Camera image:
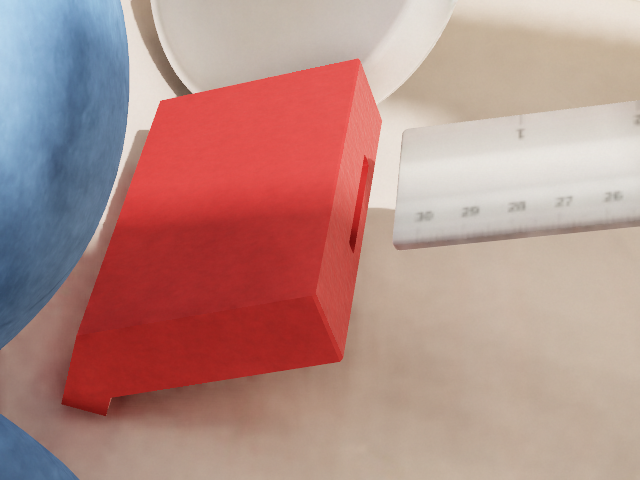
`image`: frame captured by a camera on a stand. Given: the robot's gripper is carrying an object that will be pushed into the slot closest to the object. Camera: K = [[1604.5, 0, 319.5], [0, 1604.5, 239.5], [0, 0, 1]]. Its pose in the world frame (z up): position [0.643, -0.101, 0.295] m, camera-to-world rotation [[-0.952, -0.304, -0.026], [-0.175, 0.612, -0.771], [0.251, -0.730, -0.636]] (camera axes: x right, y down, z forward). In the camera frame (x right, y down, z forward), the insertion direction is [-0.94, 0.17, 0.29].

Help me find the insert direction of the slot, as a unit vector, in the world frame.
[0.84, 0.04, -0.54]
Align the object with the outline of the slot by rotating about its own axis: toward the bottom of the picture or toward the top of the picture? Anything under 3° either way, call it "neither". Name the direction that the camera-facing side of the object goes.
Up
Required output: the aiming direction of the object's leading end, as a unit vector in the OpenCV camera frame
[-0.95, 0.10, 0.29]
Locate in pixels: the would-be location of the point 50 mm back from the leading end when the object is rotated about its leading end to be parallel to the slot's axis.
(625, 146)
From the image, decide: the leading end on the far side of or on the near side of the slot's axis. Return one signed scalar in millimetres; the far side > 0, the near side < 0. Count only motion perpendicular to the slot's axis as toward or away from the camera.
-12.3
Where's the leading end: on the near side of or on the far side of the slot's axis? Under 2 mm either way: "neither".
Near side
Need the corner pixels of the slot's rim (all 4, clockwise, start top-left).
(364, 153), (368, 164), (353, 255), (348, 243)
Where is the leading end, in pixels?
(397, 188)
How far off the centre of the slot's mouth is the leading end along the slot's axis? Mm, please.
12.5 mm
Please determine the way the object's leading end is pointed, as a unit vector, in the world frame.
[0.87, 0.01, -0.49]
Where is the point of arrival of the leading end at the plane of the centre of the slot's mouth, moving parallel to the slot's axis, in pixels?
(343, 199)
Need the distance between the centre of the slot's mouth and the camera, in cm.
36.6 cm
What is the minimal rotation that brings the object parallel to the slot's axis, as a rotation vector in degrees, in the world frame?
[1, 4, 2]
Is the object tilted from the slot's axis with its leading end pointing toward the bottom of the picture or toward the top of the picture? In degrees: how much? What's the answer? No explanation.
Up, 4°
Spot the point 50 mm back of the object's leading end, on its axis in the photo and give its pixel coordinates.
(628, 163)
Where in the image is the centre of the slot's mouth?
(359, 202)
